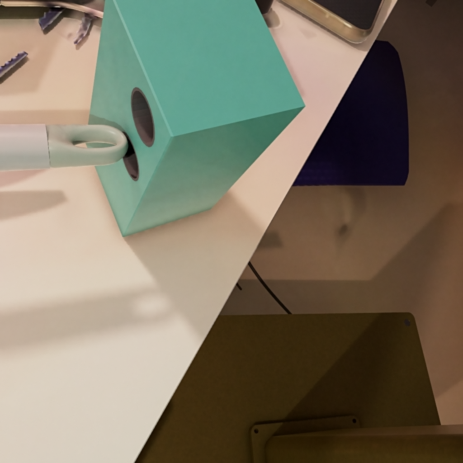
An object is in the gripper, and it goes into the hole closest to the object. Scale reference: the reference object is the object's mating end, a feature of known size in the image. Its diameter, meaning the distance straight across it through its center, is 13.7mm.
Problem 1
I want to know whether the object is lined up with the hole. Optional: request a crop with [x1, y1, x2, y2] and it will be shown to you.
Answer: [0, 40, 210, 250]
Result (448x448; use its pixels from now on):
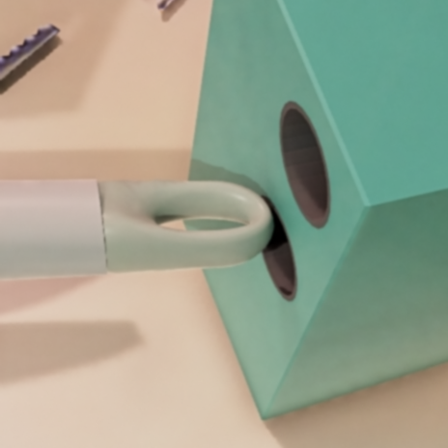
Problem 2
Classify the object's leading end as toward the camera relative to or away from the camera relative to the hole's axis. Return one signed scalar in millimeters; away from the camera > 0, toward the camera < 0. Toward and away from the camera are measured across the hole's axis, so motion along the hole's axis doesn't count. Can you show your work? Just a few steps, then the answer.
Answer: Leading end at (273, 222), hole at (275, 249)
Gap along the axis ≈ 0.8 mm
Pushed straight in, it lands at (277, 221)
Its miss has a component of 9.2 px toward the camera
Scale that way ≈ 1.83 px/mm
Offset = 9.2 / 1.83 = 5.0 mm
=> -5.0
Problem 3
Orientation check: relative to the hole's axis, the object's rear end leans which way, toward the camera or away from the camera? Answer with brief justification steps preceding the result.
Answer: If it were straight, the object would be seen about 73° from end-on
It's seen about 79° from end-on
Its rear end leans 79 - 73 = 6° away from the camera, so its leading end points toward the camera
=> away
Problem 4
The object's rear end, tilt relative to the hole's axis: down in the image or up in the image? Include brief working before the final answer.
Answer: Leading end at (273, 222)
30 mm back along its center line: (62, 228)
If it were straight, that would be at (71, 267)
The difference has a component of 41.3 px up in the image
At about 7.28 px/mm, that's 41.3 / 7.28 = 5.7 mm
Its rear end leans asin(5.7 / 30) = 11° that way, so its leading end points down in the image
=> up
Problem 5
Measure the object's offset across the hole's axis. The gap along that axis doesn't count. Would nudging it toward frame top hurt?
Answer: Yes
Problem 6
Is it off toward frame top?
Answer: Yes
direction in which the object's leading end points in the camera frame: [0.92, -0.10, 0.39]
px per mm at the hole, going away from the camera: 1.8
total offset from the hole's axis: 6.5 mm
